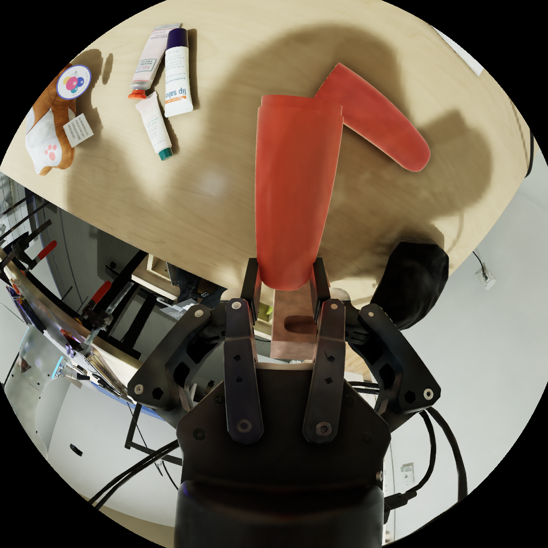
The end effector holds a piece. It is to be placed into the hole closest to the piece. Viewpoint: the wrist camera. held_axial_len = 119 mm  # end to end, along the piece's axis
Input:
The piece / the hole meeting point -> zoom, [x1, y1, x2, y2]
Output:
[130, 20, 460, 350]
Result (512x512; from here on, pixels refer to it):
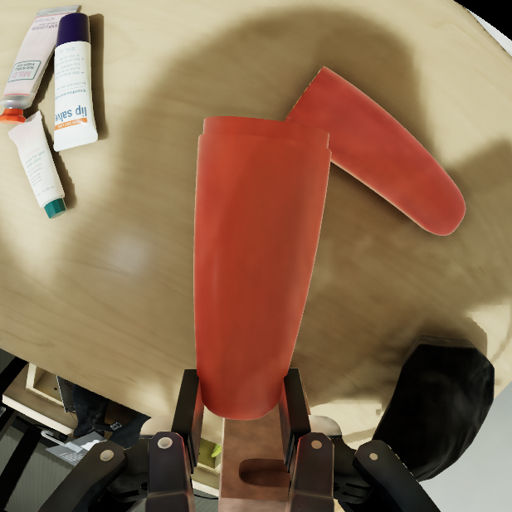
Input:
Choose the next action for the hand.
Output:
Swing the piece's back end 2.4° nearer to the camera, pivoting on its leading end. Move the piece 23.1 mm to the right and 6.8 mm nearer to the camera. Then guide it straight in.
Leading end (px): (237, 414)
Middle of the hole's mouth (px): (273, 472)
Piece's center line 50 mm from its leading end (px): (248, 312)
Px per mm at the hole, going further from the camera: 1.5
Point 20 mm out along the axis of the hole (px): (281, 446)
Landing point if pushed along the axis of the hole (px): (231, 453)
